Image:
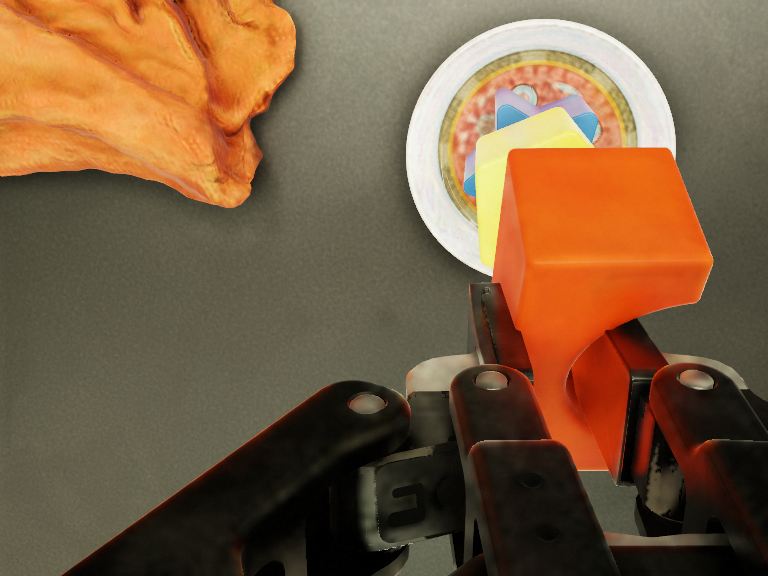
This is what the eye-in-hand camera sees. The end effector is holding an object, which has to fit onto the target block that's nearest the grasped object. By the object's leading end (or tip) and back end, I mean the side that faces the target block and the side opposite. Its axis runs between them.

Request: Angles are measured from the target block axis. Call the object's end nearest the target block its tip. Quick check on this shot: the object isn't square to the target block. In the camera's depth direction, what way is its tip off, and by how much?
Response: Toward the camera, 27°
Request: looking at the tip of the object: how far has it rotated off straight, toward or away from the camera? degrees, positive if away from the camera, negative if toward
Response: -27°
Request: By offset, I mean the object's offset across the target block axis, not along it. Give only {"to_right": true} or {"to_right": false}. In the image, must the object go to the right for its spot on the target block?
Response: {"to_right": false}
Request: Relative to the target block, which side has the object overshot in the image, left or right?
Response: Right
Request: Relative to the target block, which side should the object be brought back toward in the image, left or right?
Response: Left
